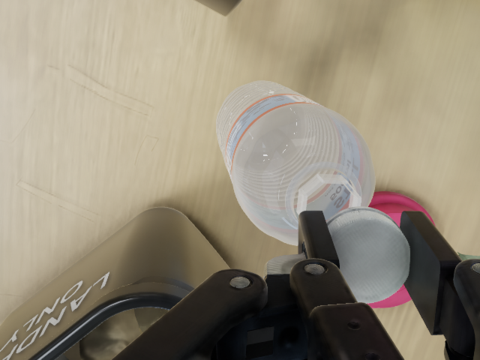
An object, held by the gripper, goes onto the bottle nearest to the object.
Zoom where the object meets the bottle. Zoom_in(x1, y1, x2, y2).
zoom_in(240, 110, 440, 310)
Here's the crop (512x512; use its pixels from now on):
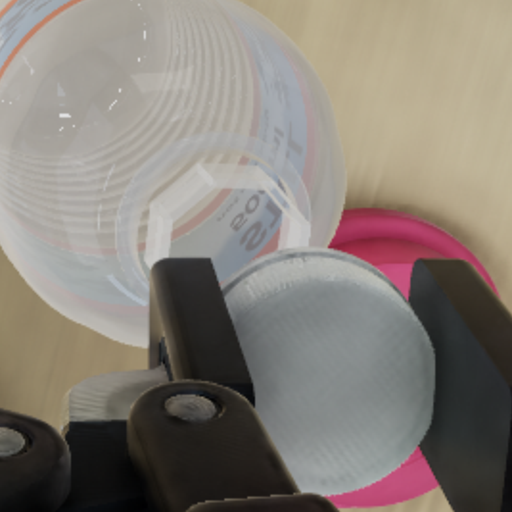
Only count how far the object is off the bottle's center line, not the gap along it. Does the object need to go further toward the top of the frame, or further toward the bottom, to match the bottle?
Further toward the top
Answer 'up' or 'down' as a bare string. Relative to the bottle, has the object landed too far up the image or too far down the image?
down
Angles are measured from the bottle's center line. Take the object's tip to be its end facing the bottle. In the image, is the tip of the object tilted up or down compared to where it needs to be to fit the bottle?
down
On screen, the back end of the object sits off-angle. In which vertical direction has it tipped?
Up
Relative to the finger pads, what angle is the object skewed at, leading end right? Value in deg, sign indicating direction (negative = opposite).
0
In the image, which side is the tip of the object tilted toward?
Right
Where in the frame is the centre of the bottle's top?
[233, 252]
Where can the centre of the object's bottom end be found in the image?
[304, 356]
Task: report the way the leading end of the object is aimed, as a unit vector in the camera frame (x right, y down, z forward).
[0.03, -0.19, 0.98]
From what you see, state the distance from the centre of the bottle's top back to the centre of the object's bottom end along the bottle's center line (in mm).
26.2 mm
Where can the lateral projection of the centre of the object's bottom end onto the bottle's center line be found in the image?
[291, 319]
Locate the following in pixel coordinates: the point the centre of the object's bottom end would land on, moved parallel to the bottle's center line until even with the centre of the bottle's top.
[245, 285]
